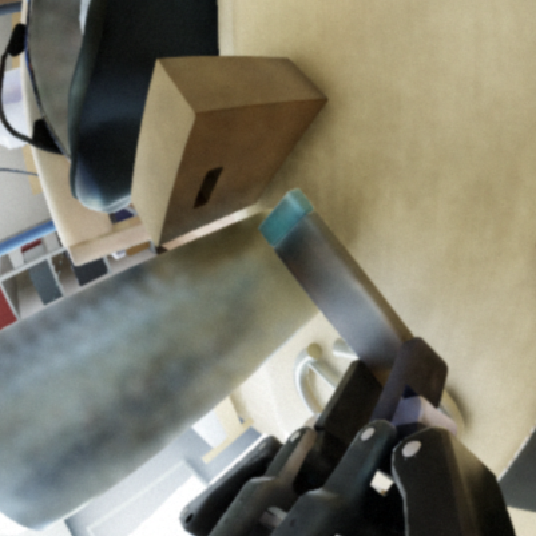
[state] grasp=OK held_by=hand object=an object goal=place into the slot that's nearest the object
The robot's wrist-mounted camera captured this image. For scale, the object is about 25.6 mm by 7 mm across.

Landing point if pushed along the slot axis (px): (238, 157)
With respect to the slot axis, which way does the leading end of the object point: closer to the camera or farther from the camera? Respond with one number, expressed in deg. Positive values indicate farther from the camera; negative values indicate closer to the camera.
-1
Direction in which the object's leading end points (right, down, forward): [-0.61, -0.78, 0.11]
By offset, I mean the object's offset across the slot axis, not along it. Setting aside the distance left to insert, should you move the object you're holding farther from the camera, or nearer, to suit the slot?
Farther
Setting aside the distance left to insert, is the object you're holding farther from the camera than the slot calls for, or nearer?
Nearer
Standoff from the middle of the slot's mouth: 27.8 mm
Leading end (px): (276, 208)
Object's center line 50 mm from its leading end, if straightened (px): (356, 310)
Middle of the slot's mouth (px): (207, 188)
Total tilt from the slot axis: 1 degree
